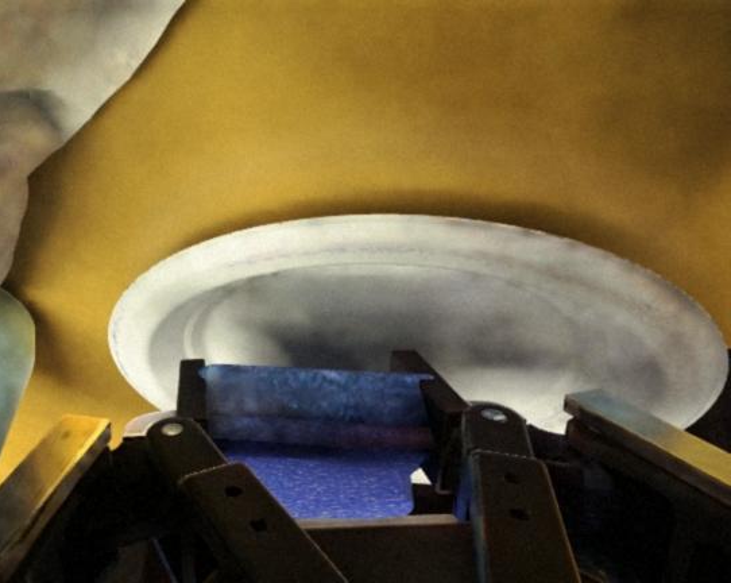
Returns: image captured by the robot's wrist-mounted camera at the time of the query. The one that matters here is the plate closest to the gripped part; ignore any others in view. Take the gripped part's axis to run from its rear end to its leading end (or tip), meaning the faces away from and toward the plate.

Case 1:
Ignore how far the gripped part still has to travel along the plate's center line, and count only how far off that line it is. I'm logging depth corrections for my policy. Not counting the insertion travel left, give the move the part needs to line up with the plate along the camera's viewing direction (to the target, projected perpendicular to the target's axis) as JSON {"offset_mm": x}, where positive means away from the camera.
{"offset_mm": -9.9}
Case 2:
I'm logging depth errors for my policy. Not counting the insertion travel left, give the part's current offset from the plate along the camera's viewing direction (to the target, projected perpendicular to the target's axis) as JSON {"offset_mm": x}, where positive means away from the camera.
{"offset_mm": 9.9}
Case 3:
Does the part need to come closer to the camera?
Yes.
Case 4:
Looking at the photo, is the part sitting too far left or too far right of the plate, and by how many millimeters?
Too far left, 20.2 mm
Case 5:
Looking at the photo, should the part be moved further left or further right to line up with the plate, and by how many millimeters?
Further right, 20.2 mm
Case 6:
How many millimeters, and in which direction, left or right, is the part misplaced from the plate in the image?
20.2 mm, left
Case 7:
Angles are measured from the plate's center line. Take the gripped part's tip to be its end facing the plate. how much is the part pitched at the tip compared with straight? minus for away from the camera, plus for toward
+3°
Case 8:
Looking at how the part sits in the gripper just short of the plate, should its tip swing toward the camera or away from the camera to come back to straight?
Its tip should swing 3° away from the camera.
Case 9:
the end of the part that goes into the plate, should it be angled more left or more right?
right
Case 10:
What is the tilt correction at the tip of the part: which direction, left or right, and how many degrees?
Right, 6°
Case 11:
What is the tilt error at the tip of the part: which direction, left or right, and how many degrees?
Left, 6°
